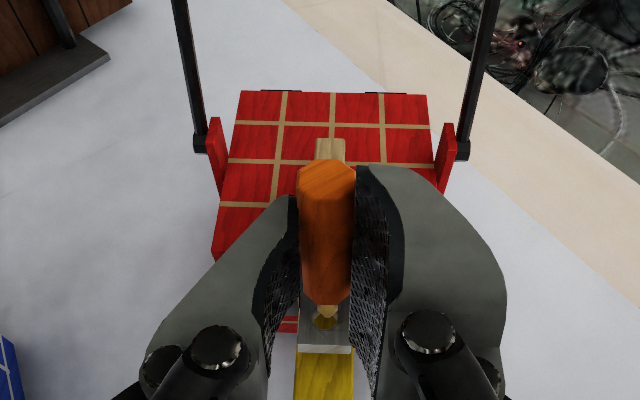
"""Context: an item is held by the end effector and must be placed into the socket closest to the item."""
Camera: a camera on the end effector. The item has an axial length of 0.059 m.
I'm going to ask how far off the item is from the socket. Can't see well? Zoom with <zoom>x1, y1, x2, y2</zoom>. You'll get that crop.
<zoom>270, 260, 370, 360</zoom>
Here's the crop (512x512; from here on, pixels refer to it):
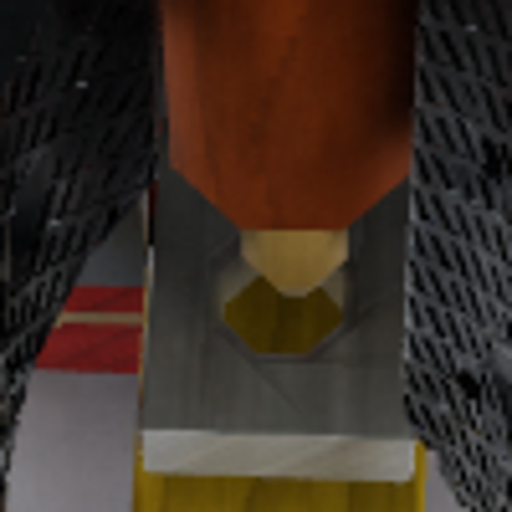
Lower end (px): x=295, y=272
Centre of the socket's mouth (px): x=282, y=289
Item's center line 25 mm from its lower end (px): x=292, y=30
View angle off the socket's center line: 23°
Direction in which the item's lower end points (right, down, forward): [0.02, 0.66, 0.75]
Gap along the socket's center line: 2.4 mm
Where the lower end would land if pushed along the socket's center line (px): x=295, y=288
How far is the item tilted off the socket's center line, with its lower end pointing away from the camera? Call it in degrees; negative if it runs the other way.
-6
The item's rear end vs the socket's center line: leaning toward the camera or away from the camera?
Away
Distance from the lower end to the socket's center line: 0.8 mm
